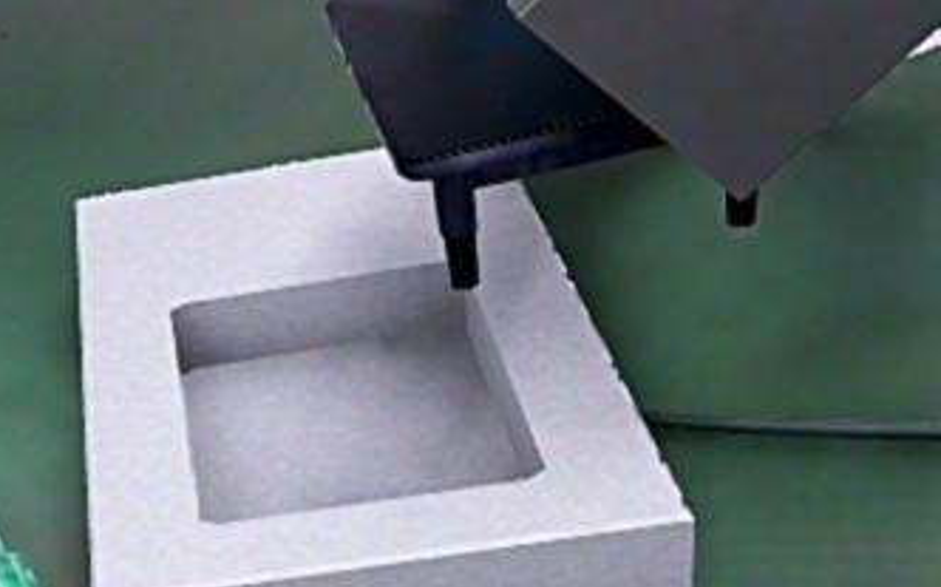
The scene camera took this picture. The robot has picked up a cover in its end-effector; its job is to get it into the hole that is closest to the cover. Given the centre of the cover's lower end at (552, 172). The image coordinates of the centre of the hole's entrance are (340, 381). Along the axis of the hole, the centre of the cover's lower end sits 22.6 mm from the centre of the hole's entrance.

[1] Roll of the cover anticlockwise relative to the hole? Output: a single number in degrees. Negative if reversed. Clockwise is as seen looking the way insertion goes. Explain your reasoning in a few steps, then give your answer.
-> Across its bottom, its midline runs from (412, 204) to (695, 138)
Matched to the hole, that would run from (411, 202) to (696, 140)
So it's rolled about 2° anticlockwise
So: 2
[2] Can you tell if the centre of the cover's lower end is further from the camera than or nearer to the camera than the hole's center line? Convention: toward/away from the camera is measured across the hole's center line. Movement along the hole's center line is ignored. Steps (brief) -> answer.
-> Bottom at (552, 172), hole at (340, 381)
Gap along the axis ≈ 22.6 mm
Pushed straight in, it lands at (556, 338)
Its miss has a component of 29.1 px further from the camera
Scale that way ≈ 4.78 px/mm
Offset = 29.1 / 4.78 = 6.1 mm
So: further
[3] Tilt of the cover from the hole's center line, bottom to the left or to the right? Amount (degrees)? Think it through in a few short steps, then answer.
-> Bottom at (552, 172)
10 mm back along its center line: (545, 92)
If it were straight, that would be at (550, 91)
The difference has a component of 5.4 px to the left
At about 9.62 px/mm, that's 5.4 / 9.62 = 0.6 mm
Its top leans asin(0.6 / 10) = 3° that way, so its bottom points to the right
So: right, 3 deg
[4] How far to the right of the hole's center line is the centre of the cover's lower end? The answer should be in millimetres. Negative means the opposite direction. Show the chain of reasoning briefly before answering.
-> Bottom at (552, 172), hole at (340, 381)
Gap along the axis ≈ 22.6 mm
Pushed straight in, it lands at (556, 338)
Its miss has a component of 219.2 px to the right
Scale that way ≈ 8.61 px/mm
Offset = 219.2 / 8.61 = 25.5 mm
So: 25.5
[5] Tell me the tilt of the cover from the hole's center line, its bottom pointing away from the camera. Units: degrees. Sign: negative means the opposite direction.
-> 1
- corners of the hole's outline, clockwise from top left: (169, 305), (461, 258), (551, 475), (196, 528)
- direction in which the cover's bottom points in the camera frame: [0.25, 0.81, 0.54]
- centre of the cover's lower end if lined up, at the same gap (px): (321, 219)
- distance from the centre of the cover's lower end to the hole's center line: 26.2 mm
